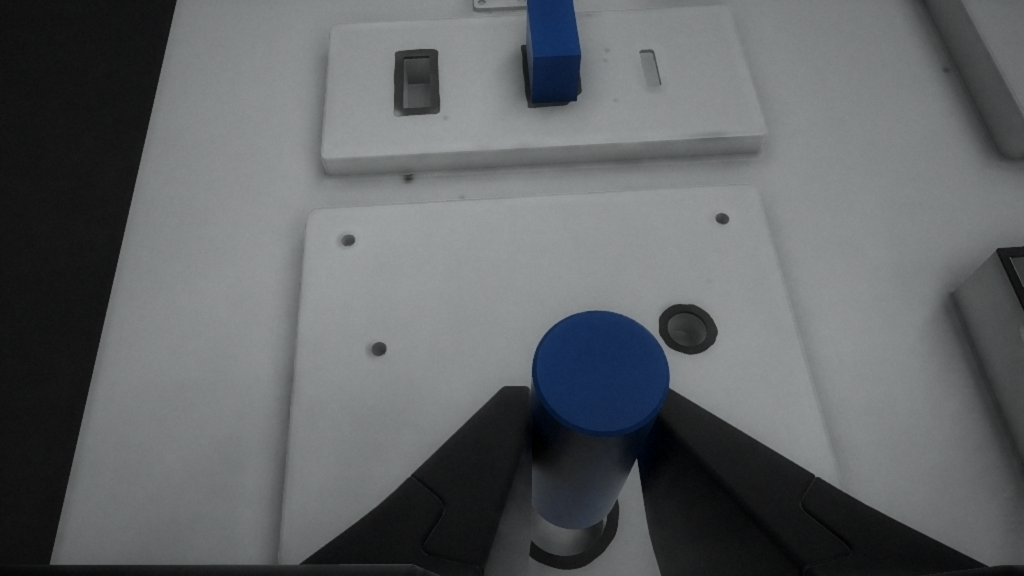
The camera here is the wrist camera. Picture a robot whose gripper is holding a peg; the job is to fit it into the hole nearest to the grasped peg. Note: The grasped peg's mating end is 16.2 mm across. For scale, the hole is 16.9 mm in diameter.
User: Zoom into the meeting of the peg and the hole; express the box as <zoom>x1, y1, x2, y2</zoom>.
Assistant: <zoom>400, 256, 720, 576</zoom>
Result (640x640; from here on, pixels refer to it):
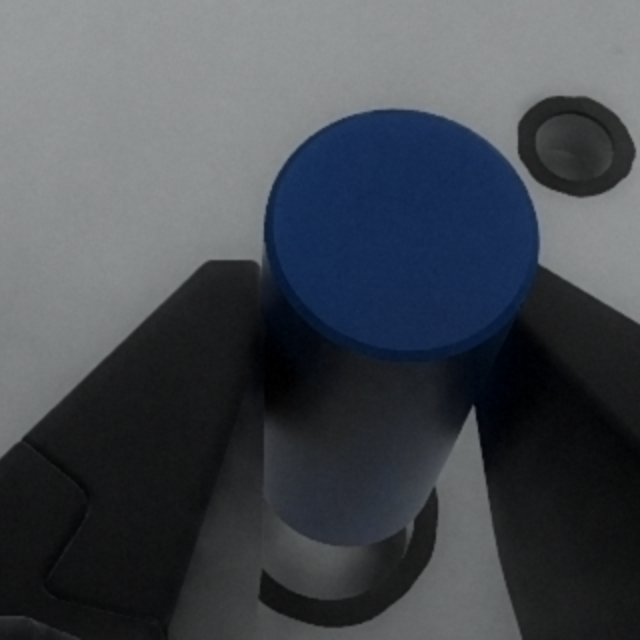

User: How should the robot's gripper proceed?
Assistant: It's lined up and straight, so slide it straight in.

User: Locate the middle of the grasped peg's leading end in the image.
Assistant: (344,452)

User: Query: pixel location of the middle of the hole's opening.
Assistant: (327,509)

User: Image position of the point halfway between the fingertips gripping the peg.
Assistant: (347,327)

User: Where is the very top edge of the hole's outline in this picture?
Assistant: (324,422)

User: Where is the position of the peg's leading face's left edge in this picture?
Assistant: (251,452)

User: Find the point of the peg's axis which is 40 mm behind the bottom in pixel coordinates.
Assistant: (385,285)

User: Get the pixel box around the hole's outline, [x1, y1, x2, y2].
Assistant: [240, 423, 414, 599]

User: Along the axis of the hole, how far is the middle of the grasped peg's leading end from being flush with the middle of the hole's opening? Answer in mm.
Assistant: Hard to tell from nearly end-on: roughly 17 to 34 mm. A side view would help.

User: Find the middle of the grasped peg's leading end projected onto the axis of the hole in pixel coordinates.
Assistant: (339,455)

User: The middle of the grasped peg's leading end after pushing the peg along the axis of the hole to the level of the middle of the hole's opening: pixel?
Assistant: (331,506)

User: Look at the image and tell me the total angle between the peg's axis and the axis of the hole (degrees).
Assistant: 0°
